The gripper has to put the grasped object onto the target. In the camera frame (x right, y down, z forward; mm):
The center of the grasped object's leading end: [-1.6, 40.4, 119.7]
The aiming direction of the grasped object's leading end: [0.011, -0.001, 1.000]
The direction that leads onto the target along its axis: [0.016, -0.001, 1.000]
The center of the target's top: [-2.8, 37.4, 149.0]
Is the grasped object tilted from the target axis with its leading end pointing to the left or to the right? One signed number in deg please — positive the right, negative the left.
0

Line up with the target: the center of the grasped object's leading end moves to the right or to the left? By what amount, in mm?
1.7 mm left

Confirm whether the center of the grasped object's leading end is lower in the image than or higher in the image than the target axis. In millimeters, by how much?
2.9 mm lower
